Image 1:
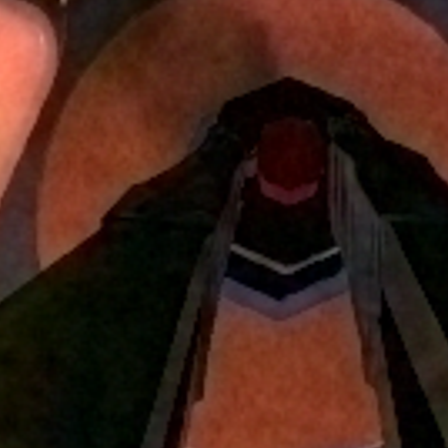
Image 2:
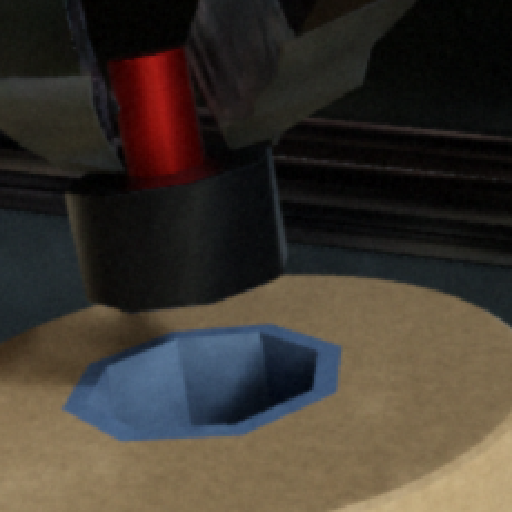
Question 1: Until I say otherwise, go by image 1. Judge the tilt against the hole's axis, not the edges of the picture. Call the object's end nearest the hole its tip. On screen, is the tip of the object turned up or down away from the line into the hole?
down

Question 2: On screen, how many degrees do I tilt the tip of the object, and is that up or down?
3°, up

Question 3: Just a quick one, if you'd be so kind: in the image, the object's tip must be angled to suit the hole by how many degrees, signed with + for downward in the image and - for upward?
-3°

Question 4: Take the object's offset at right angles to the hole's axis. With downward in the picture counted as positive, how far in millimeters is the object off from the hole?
-1.6 mm

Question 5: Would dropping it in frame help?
Yes

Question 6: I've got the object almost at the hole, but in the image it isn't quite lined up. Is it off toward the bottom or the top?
top
